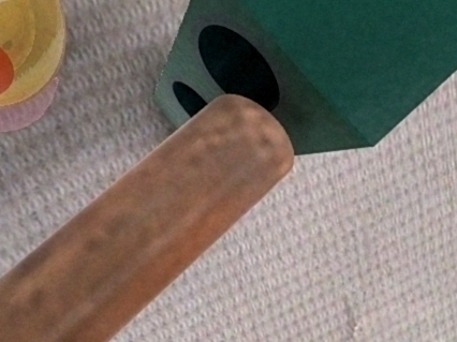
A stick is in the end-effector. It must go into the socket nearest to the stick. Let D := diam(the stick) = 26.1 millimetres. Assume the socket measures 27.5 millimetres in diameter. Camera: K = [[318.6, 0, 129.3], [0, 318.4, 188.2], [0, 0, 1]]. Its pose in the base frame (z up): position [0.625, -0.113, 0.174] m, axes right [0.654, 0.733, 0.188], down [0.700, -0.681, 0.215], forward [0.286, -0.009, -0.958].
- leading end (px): (249, 136)
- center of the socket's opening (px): (235, 72)
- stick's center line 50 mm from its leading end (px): (97, 270)
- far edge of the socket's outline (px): (222, 90)
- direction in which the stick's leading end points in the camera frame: [0.75, -0.64, 0.16]

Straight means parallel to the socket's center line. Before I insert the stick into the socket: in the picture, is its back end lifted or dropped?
Lifted

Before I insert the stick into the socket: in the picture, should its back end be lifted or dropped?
Dropped

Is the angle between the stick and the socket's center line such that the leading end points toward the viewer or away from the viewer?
away

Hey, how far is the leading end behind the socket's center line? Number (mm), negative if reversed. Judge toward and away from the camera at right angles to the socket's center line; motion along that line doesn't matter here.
-1

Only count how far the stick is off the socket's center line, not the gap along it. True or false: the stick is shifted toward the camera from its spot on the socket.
True

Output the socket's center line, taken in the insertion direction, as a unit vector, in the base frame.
[0.00, 1.00, 0.00]

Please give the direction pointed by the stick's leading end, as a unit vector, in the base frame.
[0.09, 0.98, -0.15]

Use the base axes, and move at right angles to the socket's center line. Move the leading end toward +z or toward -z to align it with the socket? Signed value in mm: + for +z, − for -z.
-6
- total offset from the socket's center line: 15 mm
